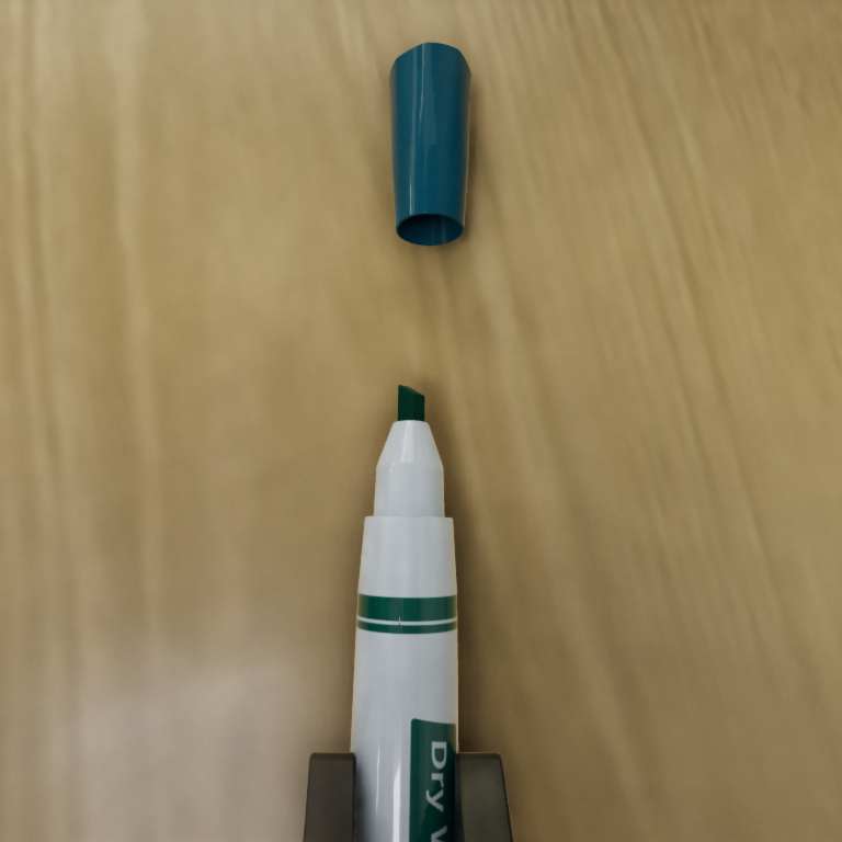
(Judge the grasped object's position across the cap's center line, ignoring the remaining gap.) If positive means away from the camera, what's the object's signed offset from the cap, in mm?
-3.5 mm

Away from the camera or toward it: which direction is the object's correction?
Away from the camera.

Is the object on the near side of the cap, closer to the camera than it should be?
Yes

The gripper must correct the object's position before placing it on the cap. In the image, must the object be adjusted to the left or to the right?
To the right

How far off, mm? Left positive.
4.0 mm
